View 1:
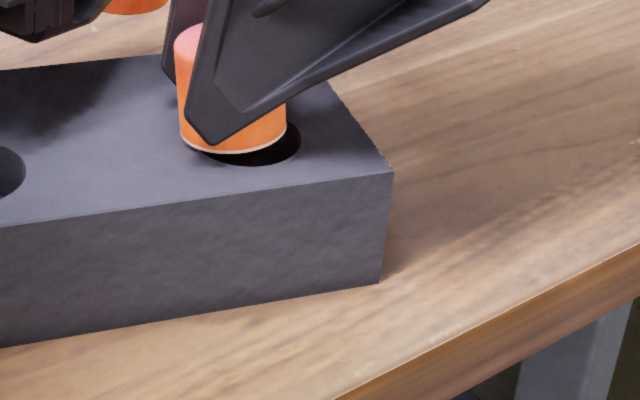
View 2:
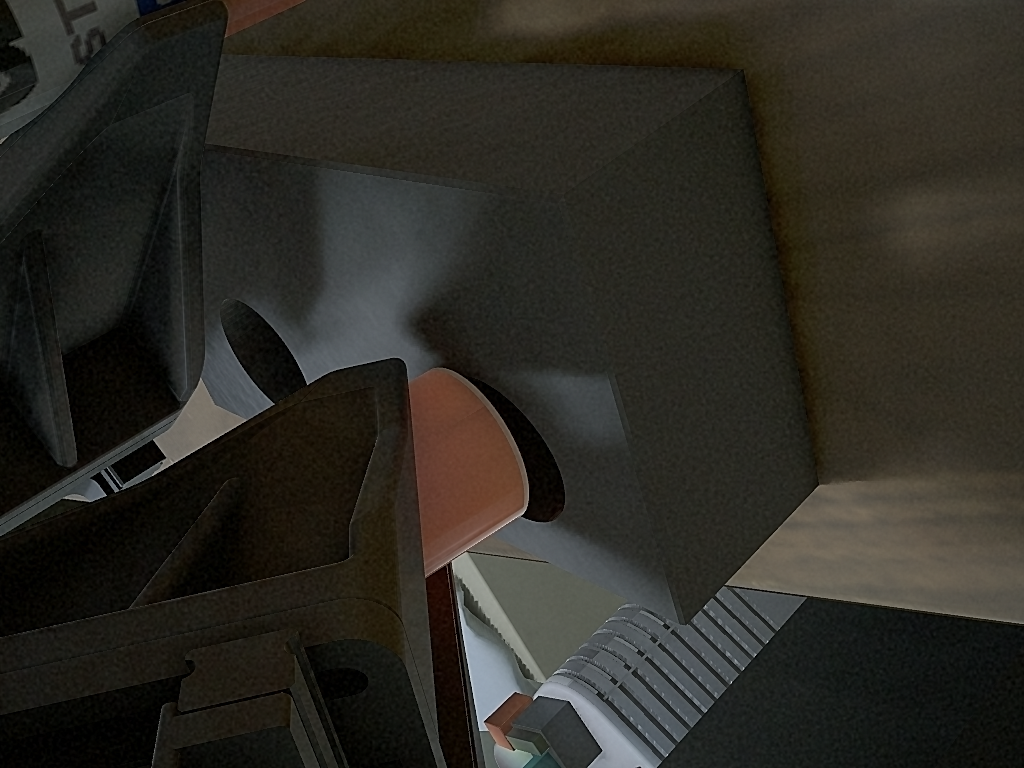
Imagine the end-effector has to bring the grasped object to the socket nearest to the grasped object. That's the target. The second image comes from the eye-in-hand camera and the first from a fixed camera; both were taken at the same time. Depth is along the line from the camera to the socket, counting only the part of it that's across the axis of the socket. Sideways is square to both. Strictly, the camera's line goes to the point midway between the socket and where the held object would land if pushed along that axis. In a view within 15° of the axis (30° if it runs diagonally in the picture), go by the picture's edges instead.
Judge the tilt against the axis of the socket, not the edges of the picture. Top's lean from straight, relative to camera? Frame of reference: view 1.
3.1° away from the camera.
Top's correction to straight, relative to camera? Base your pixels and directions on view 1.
3.1° toward the camera.
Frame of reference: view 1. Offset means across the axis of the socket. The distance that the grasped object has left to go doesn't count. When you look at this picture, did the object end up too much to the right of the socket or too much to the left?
left
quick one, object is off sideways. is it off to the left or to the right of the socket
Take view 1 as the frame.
to the left
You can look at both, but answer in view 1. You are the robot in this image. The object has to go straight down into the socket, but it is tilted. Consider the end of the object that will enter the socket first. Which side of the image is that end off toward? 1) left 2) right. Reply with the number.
2
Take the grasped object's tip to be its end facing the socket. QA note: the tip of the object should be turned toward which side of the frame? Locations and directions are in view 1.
Left
